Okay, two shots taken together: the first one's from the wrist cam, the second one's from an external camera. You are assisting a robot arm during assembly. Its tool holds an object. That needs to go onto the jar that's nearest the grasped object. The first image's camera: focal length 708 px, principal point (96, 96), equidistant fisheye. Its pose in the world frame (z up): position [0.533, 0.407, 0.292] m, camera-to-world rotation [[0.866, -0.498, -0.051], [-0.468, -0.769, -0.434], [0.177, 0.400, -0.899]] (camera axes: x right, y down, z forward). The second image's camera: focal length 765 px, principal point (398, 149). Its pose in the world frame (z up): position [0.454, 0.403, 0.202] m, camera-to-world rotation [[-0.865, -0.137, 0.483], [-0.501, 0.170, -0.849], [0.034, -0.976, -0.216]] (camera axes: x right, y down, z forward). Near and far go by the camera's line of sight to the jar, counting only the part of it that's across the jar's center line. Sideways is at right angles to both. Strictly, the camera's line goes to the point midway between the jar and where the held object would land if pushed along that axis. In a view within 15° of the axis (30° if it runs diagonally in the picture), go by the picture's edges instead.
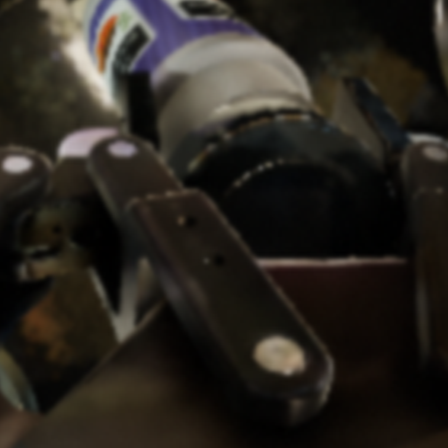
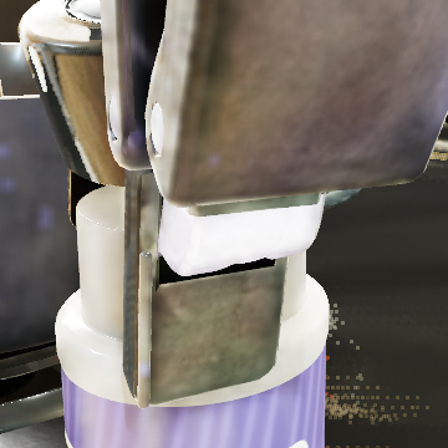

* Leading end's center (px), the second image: (202, 115)
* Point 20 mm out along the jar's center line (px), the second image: (192, 84)
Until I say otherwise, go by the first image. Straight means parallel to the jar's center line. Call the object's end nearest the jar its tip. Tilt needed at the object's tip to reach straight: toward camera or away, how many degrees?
Toward, 18°
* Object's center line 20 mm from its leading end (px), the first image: (285, 238)
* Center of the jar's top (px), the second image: (195, 198)
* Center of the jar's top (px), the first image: (257, 167)
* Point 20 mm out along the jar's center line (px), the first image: (292, 214)
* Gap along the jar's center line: 16 mm
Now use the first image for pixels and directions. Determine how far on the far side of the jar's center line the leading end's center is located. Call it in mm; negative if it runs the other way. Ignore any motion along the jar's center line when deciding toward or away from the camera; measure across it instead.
-3
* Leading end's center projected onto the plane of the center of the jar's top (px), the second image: (204, 206)
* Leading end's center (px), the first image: (262, 205)
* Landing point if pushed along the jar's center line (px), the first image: (236, 169)
